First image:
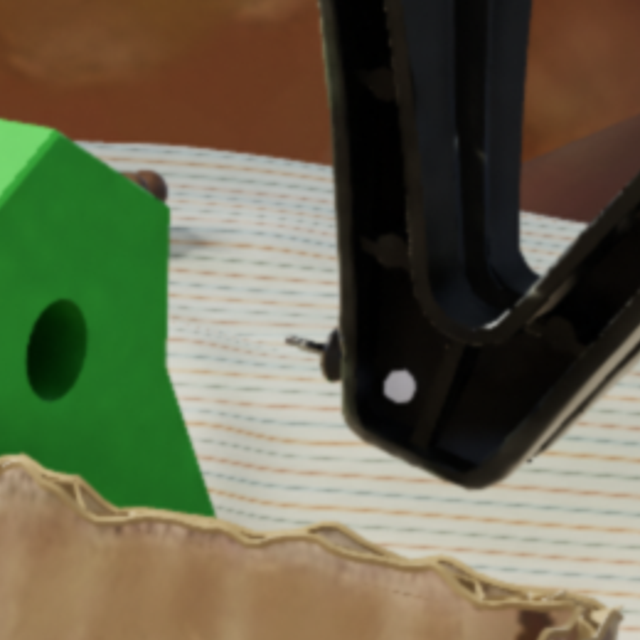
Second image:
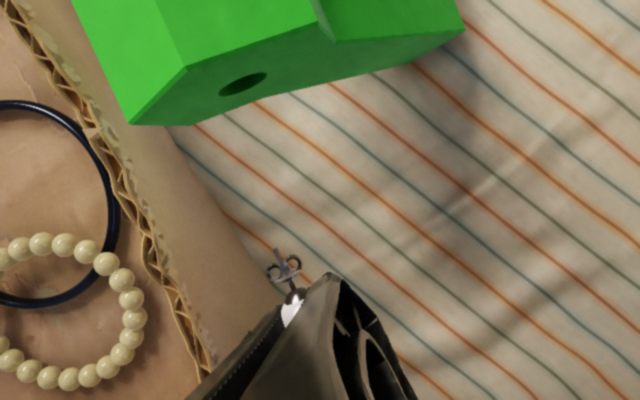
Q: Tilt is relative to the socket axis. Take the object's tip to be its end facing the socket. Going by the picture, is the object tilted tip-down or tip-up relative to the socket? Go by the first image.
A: tip-up
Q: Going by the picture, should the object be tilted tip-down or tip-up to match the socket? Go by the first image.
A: tip-down
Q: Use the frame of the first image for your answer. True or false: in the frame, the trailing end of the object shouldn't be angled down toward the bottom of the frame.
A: True
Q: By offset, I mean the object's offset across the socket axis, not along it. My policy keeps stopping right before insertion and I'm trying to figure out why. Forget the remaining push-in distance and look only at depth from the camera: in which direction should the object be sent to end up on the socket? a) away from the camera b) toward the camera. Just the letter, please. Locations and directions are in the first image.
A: a
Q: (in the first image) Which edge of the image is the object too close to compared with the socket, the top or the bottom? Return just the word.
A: top
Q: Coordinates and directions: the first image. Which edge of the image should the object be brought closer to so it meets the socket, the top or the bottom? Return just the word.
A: bottom
